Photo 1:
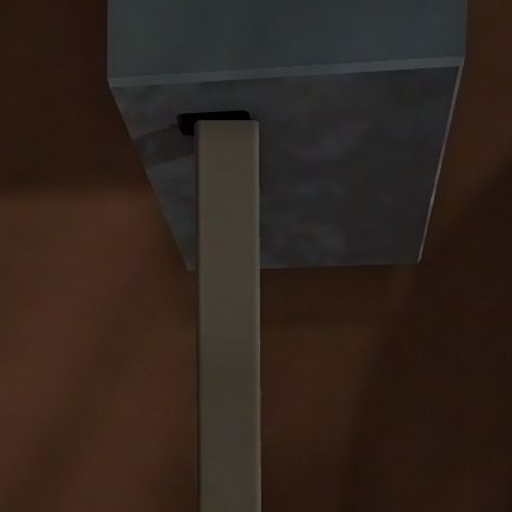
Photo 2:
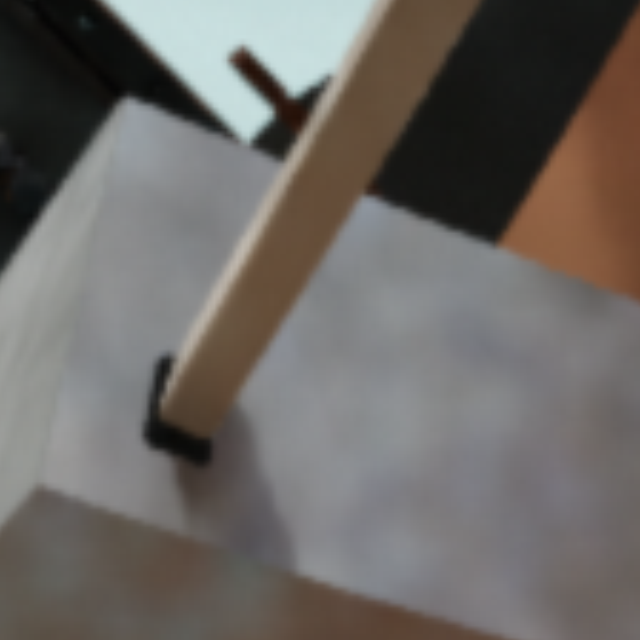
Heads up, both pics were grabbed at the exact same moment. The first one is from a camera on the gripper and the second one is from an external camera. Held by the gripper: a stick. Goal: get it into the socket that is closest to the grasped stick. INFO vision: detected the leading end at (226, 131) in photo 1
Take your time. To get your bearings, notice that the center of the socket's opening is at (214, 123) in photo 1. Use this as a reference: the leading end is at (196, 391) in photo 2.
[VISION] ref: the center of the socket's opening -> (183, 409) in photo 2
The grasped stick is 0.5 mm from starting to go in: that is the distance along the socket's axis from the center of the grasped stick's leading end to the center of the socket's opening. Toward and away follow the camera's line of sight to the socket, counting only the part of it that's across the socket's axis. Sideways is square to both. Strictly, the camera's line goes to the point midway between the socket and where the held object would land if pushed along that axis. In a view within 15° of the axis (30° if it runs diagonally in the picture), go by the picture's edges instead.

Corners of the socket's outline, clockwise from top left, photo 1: (174, 114), (248, 109), (252, 132), (182, 135)
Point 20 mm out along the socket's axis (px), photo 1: (211, 384)
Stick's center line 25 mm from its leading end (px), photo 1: (227, 445)
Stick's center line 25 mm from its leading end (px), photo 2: (379, 80)
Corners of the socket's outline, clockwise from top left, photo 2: (159, 350), (224, 375), (209, 468), (141, 444)
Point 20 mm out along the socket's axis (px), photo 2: (372, 203)
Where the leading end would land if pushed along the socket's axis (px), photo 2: (192, 396)
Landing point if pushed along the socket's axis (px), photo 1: (226, 124)
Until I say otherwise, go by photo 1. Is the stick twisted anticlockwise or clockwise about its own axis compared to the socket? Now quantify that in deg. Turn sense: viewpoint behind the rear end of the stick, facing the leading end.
Clockwise, 8.1°
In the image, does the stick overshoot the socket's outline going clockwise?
Yes.
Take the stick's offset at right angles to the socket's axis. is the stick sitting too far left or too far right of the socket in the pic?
too far right
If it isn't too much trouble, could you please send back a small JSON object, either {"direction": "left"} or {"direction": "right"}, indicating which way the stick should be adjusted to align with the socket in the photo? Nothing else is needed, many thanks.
{"direction": "left"}
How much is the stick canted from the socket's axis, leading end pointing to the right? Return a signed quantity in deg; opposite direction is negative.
-1.0
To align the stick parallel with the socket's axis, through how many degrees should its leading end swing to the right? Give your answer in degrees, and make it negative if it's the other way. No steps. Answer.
1.0
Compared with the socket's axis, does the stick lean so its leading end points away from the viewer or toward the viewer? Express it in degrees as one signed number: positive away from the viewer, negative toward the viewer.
7.1
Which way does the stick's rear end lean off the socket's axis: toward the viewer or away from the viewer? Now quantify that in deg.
Toward, 7.1°
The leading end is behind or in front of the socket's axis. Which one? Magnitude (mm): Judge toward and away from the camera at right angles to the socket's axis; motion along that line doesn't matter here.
Behind, 0.2 mm
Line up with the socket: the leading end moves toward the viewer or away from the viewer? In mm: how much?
Toward, 0.2 mm
